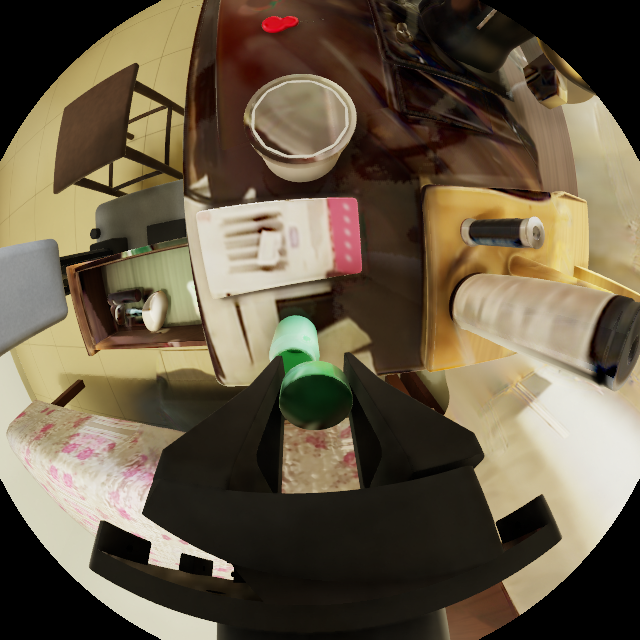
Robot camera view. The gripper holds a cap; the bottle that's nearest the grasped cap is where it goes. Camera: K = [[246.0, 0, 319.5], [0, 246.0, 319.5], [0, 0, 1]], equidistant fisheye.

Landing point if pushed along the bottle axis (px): (312, 359)
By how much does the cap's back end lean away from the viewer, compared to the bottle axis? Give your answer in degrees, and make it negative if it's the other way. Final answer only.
1
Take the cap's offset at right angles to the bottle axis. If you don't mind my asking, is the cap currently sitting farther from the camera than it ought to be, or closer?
closer
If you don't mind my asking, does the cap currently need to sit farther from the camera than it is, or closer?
farther
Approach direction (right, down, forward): [-0.06, -0.33, 0.94]
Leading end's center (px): (315, 389)
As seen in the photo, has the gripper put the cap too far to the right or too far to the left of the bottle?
It has put it too far to the right.
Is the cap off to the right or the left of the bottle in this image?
The right
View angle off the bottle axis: 31°
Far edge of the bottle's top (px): (293, 387)
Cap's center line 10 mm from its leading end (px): (316, 404)
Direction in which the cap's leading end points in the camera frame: [-0.06, -0.34, 0.94]
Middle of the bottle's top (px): (293, 368)
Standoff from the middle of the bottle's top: 27.7 mm
